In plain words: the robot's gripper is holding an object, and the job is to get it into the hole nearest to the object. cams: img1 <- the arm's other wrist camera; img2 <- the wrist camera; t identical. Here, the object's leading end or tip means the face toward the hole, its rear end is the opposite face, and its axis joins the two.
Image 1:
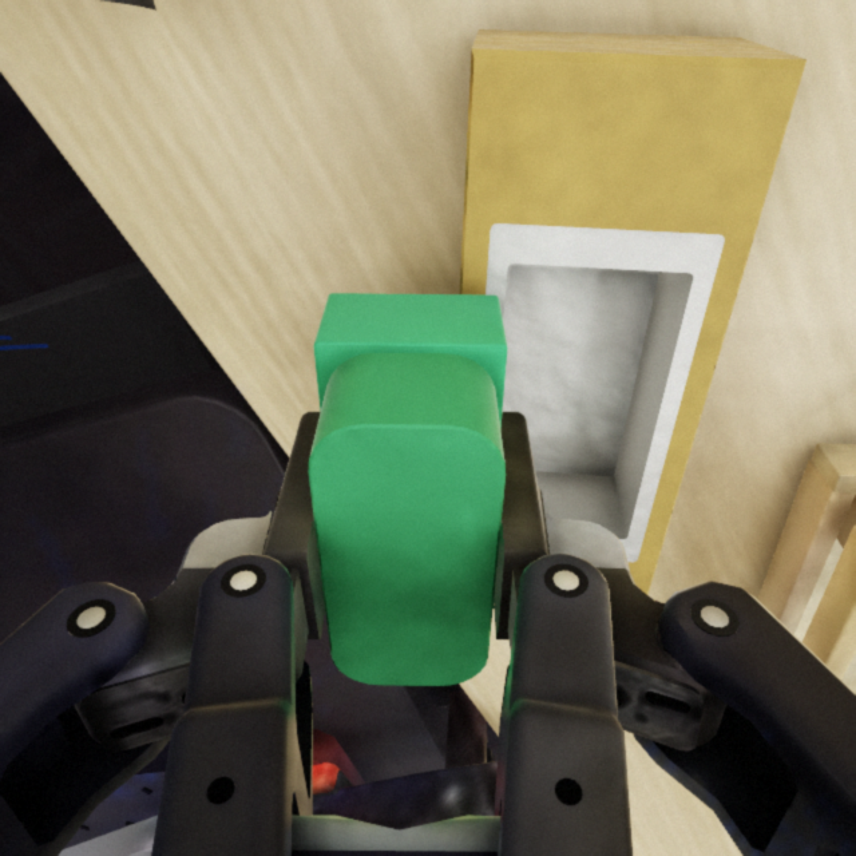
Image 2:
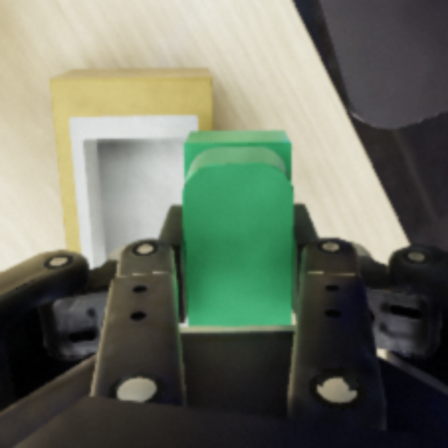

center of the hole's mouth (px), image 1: (575, 418)
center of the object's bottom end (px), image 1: (414, 434)
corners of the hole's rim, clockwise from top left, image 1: (508, 263), (694, 273), (627, 539), (484, 528)
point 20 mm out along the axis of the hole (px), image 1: (584, 478)
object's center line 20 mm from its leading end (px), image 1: (411, 498)
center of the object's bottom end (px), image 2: (238, 223)
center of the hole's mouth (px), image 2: (140, 232)
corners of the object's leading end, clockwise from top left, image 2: (188, 131), (285, 129), (284, 307), (195, 308)
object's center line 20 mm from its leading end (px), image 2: (238, 246)
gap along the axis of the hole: 4.4 mm
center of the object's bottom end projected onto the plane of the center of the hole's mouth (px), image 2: (237, 218)
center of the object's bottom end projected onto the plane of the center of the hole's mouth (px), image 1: (416, 422)
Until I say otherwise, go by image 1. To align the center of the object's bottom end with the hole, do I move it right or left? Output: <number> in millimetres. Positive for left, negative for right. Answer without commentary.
-33.0
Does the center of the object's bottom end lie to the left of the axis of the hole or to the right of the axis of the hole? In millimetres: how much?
left, 33.0 mm
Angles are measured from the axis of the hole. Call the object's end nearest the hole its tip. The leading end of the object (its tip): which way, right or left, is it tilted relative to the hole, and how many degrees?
Left, 5°
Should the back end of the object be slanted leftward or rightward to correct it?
It should be slanted leftward.
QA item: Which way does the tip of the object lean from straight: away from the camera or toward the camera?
The tip leans 2° toward the camera.
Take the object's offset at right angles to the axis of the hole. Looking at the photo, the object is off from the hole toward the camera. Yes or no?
No
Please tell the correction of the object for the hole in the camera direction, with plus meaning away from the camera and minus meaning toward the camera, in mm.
-1.8 mm
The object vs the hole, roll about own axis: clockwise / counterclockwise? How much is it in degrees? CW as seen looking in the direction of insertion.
counterclockwise, 1°
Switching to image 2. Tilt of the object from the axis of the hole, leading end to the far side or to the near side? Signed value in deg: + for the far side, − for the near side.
+1
